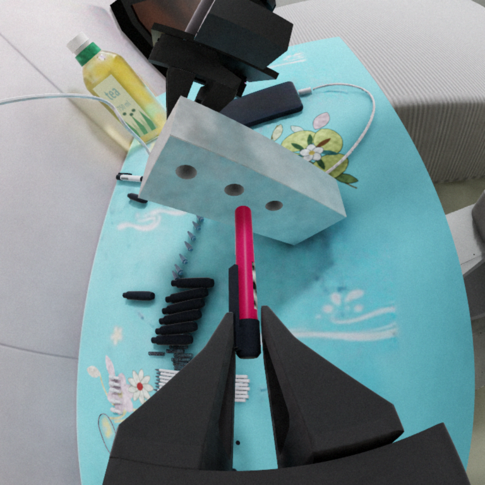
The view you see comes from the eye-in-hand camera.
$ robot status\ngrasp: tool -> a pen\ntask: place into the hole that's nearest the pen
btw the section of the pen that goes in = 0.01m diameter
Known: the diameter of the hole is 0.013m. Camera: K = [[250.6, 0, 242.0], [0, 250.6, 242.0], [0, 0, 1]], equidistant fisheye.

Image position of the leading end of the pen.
[242, 210]
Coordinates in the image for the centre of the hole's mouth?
[234, 190]
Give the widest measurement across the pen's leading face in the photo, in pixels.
16
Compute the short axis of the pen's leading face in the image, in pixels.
11
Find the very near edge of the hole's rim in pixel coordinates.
[233, 183]
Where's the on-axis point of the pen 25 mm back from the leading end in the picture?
[244, 245]
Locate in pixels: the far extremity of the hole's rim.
[234, 196]
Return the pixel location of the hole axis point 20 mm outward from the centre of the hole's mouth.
[234, 216]
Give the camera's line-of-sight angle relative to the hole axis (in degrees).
52
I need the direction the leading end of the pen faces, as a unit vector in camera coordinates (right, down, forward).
[-0.03, -0.83, 0.56]
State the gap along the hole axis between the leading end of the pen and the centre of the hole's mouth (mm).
17.4
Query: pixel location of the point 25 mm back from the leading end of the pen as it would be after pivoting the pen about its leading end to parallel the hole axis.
[244, 248]
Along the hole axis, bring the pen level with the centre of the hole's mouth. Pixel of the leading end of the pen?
[242, 188]
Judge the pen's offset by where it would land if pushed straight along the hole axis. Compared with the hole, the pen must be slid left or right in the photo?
Left
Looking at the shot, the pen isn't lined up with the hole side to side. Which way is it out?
Right
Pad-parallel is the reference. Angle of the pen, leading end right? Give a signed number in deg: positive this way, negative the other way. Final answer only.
1
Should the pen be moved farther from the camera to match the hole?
Yes
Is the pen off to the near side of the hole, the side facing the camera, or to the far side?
near
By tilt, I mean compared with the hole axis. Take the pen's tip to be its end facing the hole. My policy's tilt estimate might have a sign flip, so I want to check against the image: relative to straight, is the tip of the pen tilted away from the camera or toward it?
The tip is tilted away from the camera.
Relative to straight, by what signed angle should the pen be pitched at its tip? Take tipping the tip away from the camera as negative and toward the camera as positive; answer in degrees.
+8°
